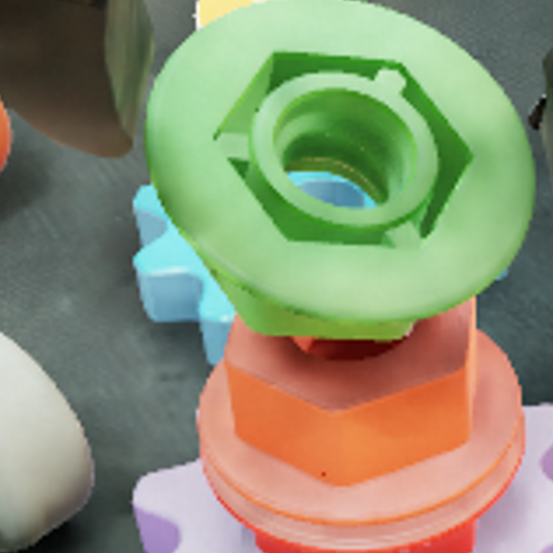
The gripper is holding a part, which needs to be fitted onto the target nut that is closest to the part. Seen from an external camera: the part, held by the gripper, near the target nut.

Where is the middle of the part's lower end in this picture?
(319, 228)
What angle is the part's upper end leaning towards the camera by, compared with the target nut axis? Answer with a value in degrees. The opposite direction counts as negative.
19.9
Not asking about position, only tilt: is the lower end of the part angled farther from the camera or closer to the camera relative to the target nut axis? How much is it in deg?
19.9° farther
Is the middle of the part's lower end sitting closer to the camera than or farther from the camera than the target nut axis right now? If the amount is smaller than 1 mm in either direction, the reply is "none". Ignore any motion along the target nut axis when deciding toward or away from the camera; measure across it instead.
Closer
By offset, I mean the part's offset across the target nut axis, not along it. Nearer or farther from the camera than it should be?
nearer
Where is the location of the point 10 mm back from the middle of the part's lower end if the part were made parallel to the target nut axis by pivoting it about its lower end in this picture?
(309, 136)
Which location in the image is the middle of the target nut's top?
(352, 317)
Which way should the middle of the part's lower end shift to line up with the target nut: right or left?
Right
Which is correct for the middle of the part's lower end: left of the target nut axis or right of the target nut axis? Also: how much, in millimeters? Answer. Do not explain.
2.4 mm left
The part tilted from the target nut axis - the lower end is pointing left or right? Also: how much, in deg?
14.7° left
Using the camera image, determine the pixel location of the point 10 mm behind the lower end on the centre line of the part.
(340, 163)
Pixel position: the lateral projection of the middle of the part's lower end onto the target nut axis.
(342, 214)
